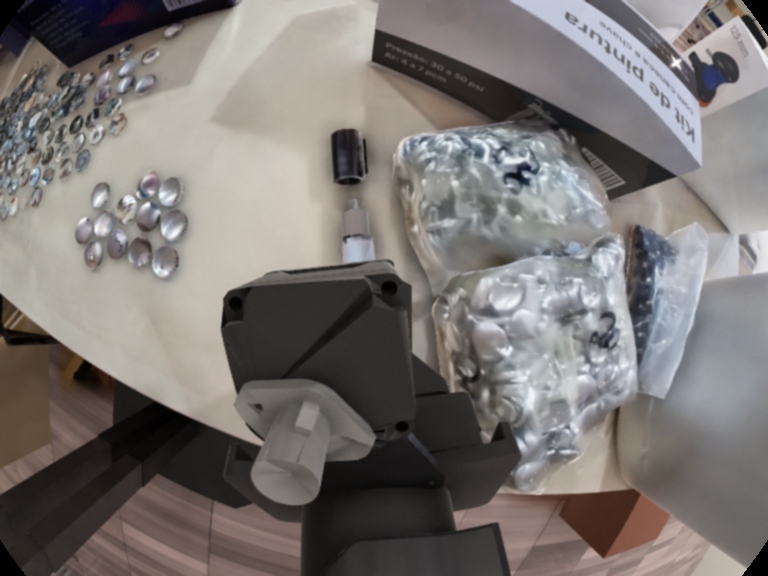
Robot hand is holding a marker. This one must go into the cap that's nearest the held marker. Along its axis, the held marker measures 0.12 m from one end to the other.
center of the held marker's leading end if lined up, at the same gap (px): (350, 197)
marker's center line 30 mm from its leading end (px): (357, 247)
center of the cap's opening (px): (349, 181)
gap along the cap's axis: 11 mm
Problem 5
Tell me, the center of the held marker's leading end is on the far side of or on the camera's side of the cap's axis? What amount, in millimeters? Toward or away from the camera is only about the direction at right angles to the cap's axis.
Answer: far side, 2 mm
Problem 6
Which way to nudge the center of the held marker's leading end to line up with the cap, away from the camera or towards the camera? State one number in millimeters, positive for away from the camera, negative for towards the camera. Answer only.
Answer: -2
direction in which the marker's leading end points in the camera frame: [-0.10, -1.00, 0.01]
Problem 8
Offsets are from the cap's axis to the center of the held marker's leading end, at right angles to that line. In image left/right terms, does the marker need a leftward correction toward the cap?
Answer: Yes
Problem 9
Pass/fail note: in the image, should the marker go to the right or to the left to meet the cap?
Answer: To the left
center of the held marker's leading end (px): (353, 198)
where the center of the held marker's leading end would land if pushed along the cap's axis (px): (352, 182)
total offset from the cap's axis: 3 mm
